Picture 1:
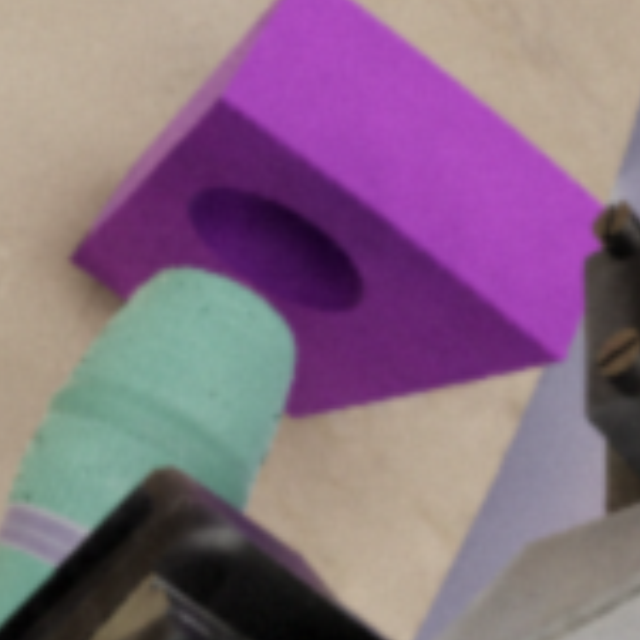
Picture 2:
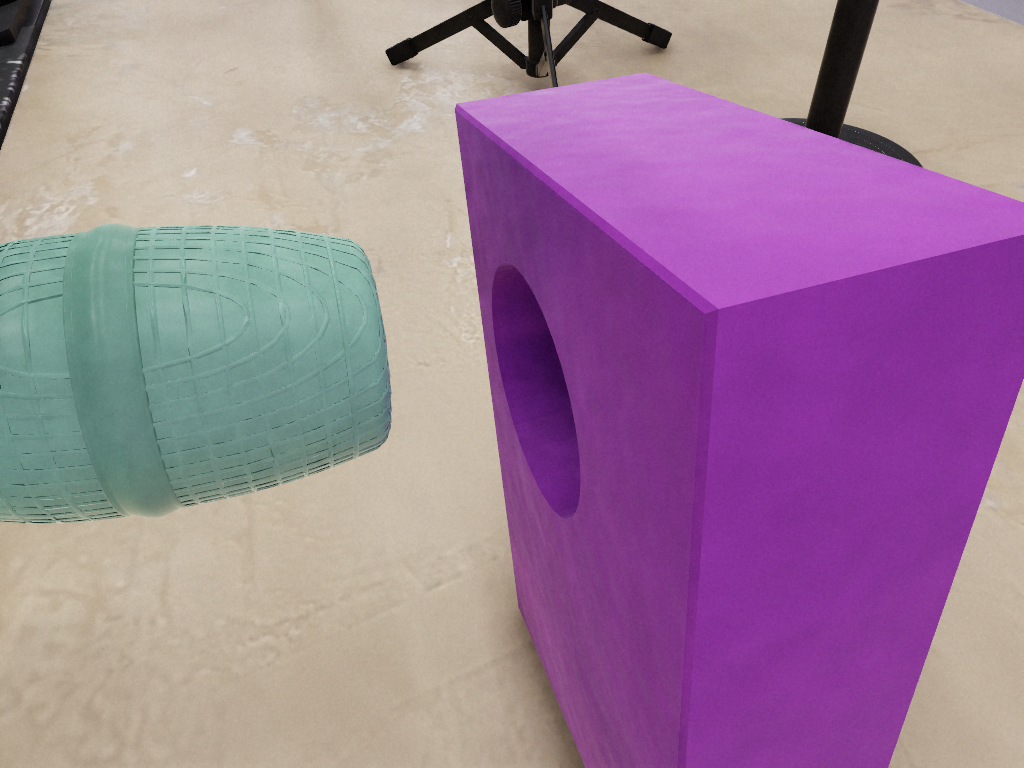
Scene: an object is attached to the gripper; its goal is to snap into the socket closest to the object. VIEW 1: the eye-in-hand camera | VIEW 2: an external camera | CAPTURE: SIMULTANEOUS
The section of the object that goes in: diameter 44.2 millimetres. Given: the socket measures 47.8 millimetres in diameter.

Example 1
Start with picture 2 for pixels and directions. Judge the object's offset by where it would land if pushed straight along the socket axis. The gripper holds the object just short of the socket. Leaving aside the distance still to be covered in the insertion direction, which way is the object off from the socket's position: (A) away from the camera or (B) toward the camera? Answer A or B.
B
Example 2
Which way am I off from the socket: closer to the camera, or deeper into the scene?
Closer to the camera.
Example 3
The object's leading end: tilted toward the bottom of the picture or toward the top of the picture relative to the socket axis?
Down
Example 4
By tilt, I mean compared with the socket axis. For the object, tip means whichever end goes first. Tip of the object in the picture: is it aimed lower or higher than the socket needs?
lower
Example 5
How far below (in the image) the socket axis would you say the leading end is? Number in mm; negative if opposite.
-15
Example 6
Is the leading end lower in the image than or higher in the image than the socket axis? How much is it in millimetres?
15 mm higher
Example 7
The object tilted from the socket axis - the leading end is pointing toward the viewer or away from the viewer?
Away
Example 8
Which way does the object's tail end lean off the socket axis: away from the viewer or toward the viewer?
Toward
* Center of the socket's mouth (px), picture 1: (274, 252)
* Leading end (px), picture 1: (226, 311)
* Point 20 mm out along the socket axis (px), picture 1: (234, 320)
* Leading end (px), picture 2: (379, 343)
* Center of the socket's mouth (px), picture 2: (530, 391)
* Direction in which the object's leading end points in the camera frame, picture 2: [0.95, -0.14, 0.28]
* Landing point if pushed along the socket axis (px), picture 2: (514, 311)
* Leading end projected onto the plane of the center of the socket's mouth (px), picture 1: (278, 223)
